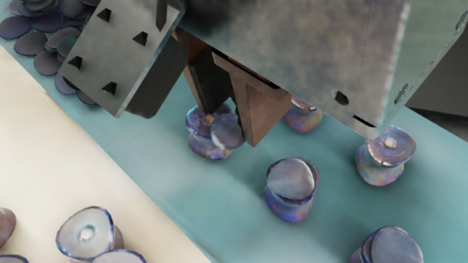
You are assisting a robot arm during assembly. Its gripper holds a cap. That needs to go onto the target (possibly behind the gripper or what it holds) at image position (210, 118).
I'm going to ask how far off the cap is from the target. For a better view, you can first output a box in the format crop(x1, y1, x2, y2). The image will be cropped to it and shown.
crop(140, 30, 310, 200)
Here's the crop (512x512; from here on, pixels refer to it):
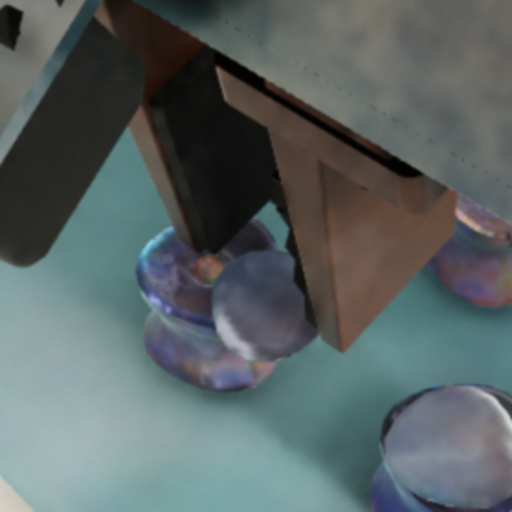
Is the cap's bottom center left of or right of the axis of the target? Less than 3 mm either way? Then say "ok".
right
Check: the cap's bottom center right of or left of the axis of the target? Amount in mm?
9.2 mm right
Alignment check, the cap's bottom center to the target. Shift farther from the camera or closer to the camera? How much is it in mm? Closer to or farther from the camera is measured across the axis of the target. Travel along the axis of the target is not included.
9.7 mm farther
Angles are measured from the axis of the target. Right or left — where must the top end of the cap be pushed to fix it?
It must be pushed to the right.
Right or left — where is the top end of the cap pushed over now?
It is pushed over to the left.
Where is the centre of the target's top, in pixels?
[213, 265]
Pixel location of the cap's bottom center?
[273, 305]
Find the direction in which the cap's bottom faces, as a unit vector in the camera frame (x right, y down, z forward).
[0.14, 0.52, 0.84]
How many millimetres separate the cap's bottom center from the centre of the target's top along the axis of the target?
2.5 mm
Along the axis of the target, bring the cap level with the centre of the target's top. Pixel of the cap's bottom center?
[273, 314]
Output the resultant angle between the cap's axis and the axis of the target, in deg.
8.7
